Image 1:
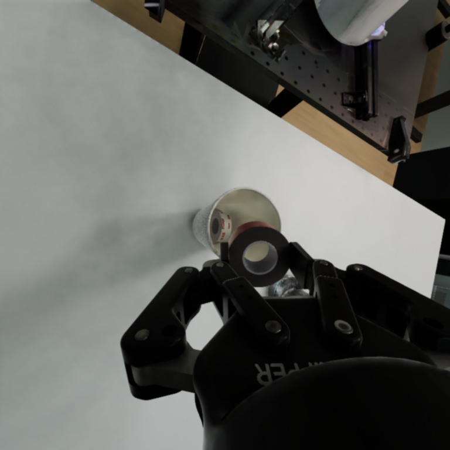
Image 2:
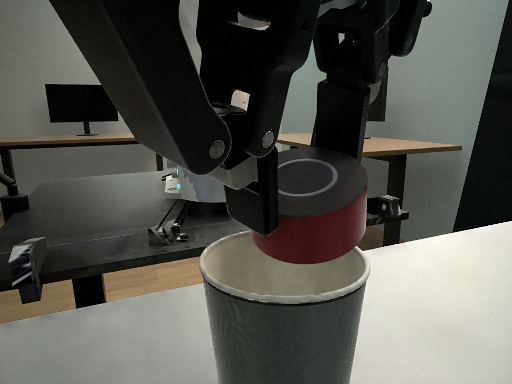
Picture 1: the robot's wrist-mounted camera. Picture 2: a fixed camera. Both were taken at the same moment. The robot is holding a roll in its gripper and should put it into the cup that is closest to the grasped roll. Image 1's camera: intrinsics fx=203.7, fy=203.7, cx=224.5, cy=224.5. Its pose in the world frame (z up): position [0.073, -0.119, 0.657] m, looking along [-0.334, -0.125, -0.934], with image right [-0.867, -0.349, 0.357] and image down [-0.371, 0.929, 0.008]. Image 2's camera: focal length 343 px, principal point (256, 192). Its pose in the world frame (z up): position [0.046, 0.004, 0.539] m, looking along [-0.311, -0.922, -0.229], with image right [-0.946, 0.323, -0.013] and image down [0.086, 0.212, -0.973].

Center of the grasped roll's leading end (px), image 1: (255, 248)
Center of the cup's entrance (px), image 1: (247, 228)
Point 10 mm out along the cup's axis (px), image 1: (251, 228)
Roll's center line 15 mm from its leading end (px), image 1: (258, 254)
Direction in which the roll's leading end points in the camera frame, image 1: [-0.01, -0.19, 0.98]
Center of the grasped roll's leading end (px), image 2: (306, 222)
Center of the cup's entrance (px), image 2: (283, 256)
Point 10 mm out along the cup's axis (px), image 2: (283, 238)
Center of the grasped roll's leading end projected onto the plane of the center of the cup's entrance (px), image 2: (305, 270)
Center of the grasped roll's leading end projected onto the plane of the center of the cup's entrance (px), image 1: (243, 246)
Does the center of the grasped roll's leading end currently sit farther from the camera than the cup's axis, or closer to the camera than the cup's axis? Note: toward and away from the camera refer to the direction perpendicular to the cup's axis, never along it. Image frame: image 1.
Closer
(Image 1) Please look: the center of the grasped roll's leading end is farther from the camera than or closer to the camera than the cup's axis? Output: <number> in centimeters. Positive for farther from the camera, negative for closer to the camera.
-0.1
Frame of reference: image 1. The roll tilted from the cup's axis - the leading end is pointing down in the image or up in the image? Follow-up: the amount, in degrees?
13 degrees up
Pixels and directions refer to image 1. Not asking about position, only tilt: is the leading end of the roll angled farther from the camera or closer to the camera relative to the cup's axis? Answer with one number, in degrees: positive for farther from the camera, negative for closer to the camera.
18
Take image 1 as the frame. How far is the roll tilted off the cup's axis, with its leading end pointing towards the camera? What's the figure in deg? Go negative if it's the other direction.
-18
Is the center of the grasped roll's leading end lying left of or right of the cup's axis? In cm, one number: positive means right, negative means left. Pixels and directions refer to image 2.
1.1
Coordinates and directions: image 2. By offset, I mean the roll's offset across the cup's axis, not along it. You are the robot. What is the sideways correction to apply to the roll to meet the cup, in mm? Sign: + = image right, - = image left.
-11 mm
